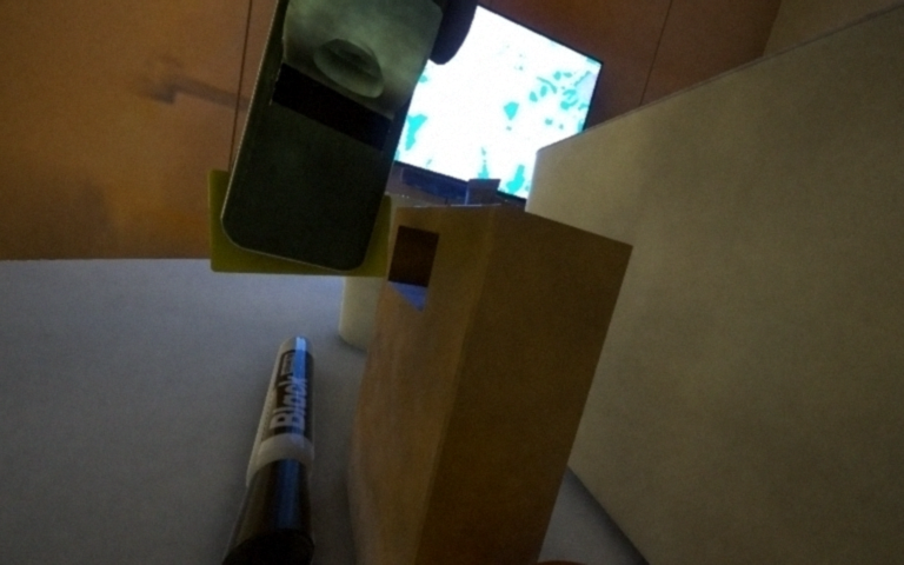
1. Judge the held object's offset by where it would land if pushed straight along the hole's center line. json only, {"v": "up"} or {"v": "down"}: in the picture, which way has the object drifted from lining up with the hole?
{"v": "up"}
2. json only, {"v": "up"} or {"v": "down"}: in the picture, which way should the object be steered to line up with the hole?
{"v": "down"}
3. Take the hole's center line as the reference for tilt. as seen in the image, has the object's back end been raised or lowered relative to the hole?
it's been lowered.
